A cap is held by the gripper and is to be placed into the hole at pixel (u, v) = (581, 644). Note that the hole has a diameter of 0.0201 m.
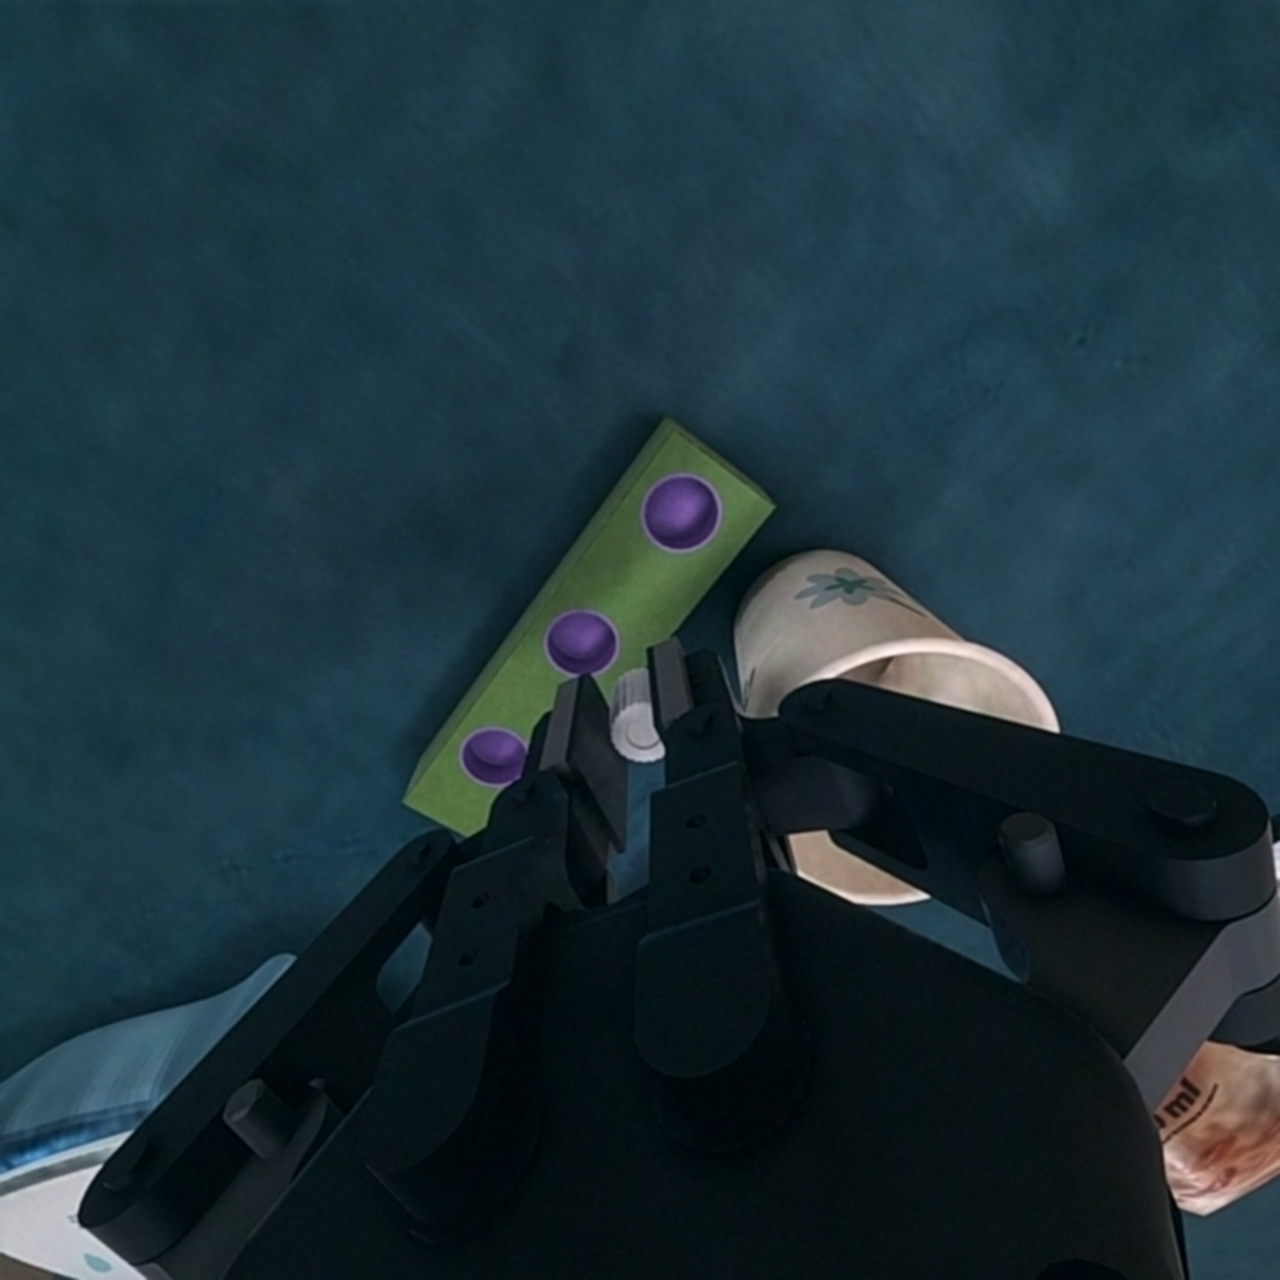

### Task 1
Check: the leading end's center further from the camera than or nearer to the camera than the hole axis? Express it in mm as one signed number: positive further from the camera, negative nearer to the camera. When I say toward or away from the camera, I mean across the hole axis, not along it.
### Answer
-8.3
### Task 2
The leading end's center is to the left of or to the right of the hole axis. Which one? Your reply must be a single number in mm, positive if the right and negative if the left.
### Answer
+15.8
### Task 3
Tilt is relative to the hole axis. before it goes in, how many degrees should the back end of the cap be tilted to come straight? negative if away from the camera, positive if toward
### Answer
-4°
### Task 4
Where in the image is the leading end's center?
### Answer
(642,697)
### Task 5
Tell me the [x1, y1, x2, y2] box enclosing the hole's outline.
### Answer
[547, 612, 616, 675]
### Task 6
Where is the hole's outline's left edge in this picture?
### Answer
(546,644)
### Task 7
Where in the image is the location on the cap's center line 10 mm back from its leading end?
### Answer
(643,716)
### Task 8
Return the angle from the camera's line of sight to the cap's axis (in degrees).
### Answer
25
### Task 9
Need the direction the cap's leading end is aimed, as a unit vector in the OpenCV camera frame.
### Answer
[-0.01, -0.35, 0.94]
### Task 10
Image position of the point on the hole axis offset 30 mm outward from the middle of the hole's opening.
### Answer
(577,693)
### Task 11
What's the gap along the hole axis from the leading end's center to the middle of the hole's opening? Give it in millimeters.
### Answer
47.4 mm
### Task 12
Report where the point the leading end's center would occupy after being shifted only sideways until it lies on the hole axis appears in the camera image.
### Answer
(574,728)
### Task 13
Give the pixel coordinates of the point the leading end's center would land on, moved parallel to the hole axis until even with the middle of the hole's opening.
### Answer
(636,618)
